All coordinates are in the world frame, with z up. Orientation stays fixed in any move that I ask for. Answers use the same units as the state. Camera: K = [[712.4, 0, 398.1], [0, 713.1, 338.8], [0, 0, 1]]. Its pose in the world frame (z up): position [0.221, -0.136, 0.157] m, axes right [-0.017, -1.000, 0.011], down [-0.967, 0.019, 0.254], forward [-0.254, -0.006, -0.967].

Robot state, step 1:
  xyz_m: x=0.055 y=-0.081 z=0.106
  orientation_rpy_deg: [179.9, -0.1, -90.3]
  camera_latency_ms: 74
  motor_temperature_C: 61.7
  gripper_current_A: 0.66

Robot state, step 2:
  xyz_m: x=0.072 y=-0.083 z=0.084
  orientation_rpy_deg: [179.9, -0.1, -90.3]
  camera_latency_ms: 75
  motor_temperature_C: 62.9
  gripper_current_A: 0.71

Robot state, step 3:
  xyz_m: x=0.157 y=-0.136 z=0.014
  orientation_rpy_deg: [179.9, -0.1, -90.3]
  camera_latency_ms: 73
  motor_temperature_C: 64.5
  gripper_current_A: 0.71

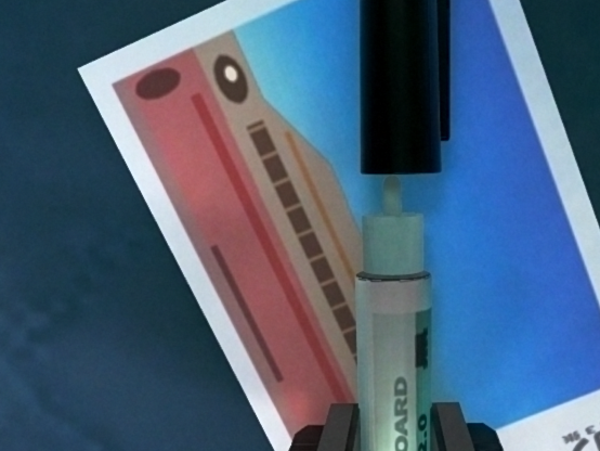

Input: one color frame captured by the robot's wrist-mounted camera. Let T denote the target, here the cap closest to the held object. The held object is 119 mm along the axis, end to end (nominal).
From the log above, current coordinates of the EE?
x=0.157 y=-0.136 z=0.014

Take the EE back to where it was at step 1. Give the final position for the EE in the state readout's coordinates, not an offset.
x=0.055 y=-0.081 z=0.106
